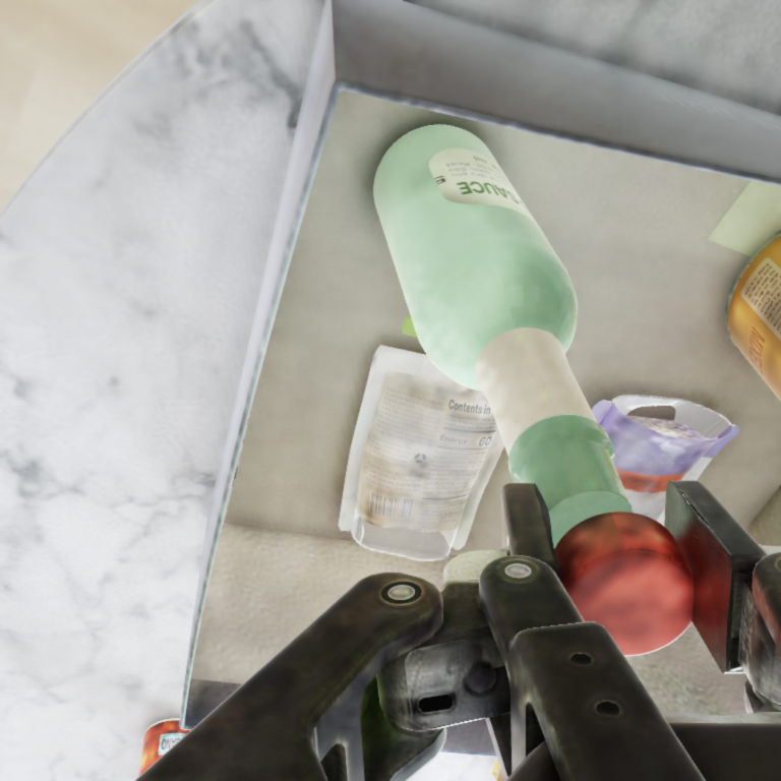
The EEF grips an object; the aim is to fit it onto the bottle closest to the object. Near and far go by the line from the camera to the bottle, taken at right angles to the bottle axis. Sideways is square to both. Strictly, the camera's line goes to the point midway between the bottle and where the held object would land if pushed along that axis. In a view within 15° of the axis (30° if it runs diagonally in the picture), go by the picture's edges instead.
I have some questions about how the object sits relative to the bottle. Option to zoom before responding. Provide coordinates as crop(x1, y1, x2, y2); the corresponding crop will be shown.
crop(510, 460, 740, 690)
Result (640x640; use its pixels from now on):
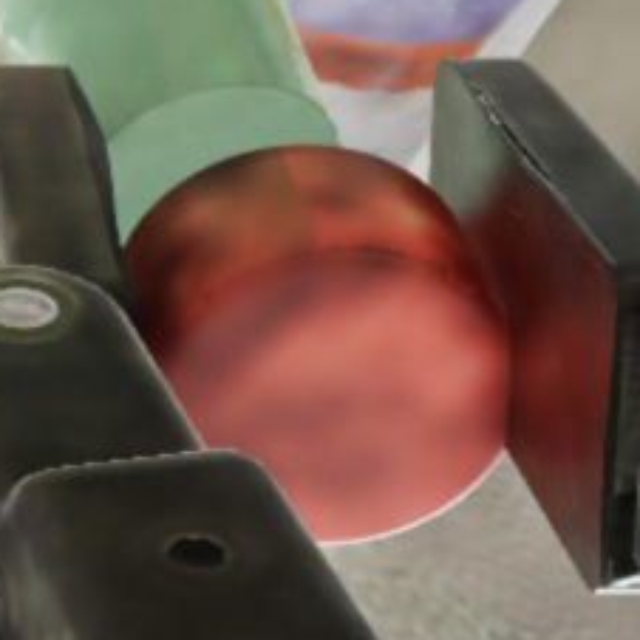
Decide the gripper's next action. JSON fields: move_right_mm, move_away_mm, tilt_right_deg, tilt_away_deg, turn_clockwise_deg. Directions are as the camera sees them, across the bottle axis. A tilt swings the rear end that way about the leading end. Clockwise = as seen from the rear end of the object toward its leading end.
{"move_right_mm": -2.3, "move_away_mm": -0.1, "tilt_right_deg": 0, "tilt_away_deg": 16, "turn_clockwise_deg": 0}
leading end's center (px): (290, 291)
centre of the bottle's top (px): (212, 180)
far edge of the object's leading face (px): (342, 425)
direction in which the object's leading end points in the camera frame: [0.03, -0.39, 0.92]
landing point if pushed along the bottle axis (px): (241, 171)
